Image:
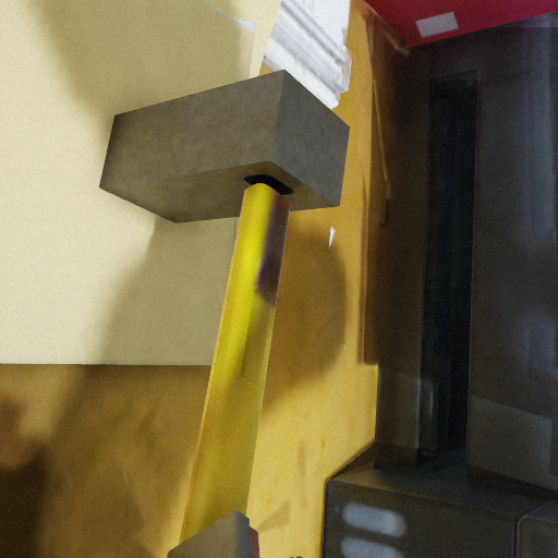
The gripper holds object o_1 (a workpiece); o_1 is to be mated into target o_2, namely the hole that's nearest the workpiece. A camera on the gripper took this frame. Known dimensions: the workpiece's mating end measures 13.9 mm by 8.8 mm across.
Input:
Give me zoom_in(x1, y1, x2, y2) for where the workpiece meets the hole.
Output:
zoom_in(210, 100, 430, 320)
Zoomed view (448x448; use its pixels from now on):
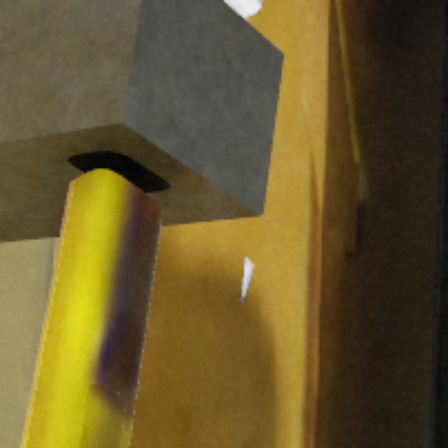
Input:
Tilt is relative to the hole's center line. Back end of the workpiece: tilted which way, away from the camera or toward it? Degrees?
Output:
Toward the camera, 15.1°
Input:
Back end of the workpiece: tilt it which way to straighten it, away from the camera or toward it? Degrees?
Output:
Away from the camera, 15.1°
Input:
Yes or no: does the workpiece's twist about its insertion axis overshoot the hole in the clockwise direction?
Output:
No
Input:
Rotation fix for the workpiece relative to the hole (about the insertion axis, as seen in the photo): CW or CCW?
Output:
CW
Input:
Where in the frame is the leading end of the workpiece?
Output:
(118, 187)
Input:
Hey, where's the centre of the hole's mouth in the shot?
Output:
(119, 173)
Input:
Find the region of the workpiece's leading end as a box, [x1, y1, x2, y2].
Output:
[76, 160, 159, 212]
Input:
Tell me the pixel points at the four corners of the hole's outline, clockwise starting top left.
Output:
(58, 157), (116, 148), (178, 189), (122, 195)
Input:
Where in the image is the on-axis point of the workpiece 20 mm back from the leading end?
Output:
(99, 303)
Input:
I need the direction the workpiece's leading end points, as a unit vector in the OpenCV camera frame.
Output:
[0.13, -0.88, 0.47]
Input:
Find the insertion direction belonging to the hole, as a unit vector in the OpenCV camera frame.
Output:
[0.14, -0.96, 0.22]
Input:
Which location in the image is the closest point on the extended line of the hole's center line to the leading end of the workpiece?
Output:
(116, 193)
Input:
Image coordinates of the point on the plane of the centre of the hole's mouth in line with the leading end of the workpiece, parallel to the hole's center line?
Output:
(121, 167)
